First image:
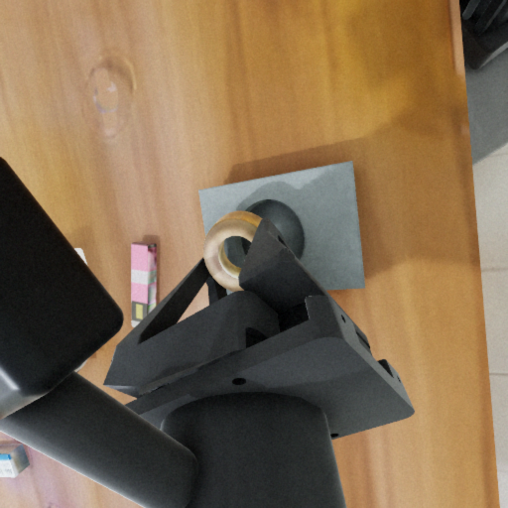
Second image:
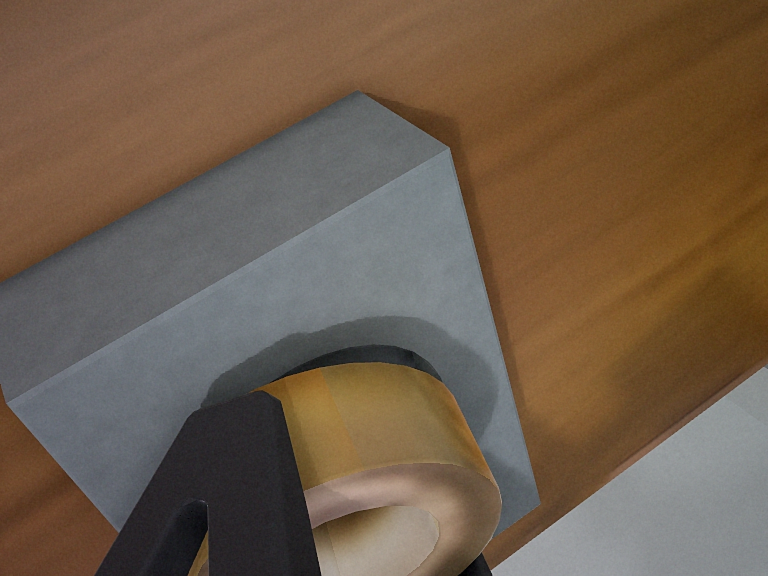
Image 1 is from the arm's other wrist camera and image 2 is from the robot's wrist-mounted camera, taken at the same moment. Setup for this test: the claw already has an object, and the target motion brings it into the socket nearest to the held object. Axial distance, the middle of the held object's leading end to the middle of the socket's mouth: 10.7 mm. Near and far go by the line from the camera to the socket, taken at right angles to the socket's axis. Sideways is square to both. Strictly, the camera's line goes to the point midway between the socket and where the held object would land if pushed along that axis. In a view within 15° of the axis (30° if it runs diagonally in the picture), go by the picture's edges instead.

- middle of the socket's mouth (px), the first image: x=268, y=239
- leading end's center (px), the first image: x=242, y=248
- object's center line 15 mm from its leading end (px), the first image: x=237, y=258
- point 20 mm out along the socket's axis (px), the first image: x=258, y=243
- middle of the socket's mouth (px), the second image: x=327, y=457
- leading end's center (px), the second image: x=316, y=458
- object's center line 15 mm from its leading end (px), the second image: x=341, y=542
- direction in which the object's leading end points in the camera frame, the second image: [-0.30, -0.65, 0.70]
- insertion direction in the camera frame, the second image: [-0.49, -0.47, 0.73]
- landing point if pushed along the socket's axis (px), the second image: x=288, y=418
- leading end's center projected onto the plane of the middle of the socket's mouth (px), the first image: x=248, y=246

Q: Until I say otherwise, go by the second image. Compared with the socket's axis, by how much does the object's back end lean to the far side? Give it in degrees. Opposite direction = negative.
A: 5

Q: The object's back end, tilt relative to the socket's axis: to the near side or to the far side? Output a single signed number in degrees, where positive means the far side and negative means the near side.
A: 5

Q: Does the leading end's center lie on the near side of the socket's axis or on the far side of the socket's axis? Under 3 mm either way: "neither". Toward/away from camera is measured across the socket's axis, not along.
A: near side

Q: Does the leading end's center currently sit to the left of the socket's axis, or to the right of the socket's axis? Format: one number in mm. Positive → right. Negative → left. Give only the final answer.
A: -1.7

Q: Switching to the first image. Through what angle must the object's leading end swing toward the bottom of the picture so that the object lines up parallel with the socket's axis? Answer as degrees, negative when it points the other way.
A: 15

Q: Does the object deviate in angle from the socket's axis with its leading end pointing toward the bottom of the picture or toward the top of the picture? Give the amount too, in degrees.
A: up, 15°
